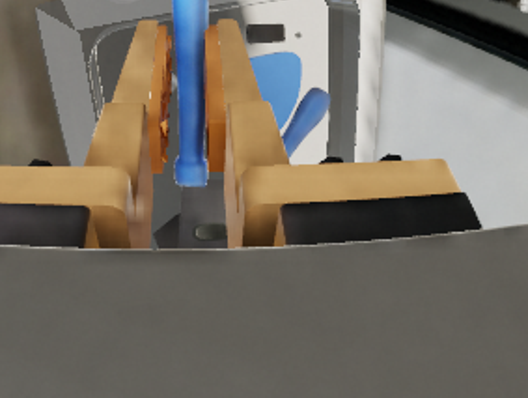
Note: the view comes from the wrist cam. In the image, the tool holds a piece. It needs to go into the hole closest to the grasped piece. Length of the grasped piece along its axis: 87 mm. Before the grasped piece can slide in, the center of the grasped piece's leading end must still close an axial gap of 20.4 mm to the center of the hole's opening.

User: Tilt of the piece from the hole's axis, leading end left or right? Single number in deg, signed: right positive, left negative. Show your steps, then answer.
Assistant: Leading end at (191, 186)
30 mm back along its center line: (188, 83)
If it were straight, that would be at (186, 95)
The difference has a component of 2.8 px right
At about 4.4 px/mm, that's 2.8 / 4.4 = 0.6 mm
Its rear end leans asin(0.6 / 30) = 1° that way, so its leading end points left
=> -1
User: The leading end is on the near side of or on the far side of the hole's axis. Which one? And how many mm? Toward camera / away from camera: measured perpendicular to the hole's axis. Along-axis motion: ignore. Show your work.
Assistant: Leading end at (191, 186), hole at (212, 231)
Gap along the axis ≈ 20.4 mm
Pushed straight in, it lands at (194, 233)
Its miss has a component of 0.7 px to the near side
Scale that way ≈ 2.73 px/mm
Offset = 0.7 / 2.73 = 0.3 mm
=> near side, 0.3 mm
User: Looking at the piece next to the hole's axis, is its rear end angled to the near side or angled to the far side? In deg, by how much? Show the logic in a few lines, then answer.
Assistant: If it were straight, the piece would be seen about 42° from end-on
It's seen about 52° from end-on
Its rear end leans 52 - 42 = 10° to the far side, so its leading end points to the near side
=> far side, 10°
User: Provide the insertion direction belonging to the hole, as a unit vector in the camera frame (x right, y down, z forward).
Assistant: [0.01, 0.79, 0.61]
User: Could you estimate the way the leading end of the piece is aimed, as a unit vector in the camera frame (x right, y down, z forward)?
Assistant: [0.00, 0.88, 0.47]
